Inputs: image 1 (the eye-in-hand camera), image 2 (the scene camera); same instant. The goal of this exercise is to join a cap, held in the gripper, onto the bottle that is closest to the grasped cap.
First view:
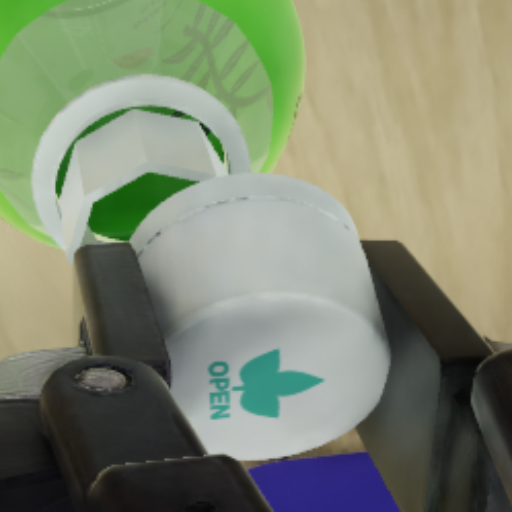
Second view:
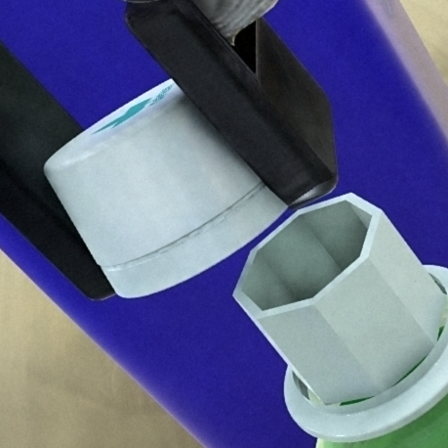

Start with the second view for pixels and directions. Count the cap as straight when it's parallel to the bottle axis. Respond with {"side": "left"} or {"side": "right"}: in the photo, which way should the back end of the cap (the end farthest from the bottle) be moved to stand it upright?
{"side": "left"}
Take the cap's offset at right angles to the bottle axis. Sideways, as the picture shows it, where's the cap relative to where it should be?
Too far left
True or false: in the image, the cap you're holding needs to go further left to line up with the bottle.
False
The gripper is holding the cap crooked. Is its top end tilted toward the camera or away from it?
away
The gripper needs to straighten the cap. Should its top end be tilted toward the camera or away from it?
toward
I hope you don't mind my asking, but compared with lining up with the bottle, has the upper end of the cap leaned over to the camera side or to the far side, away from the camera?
Far side
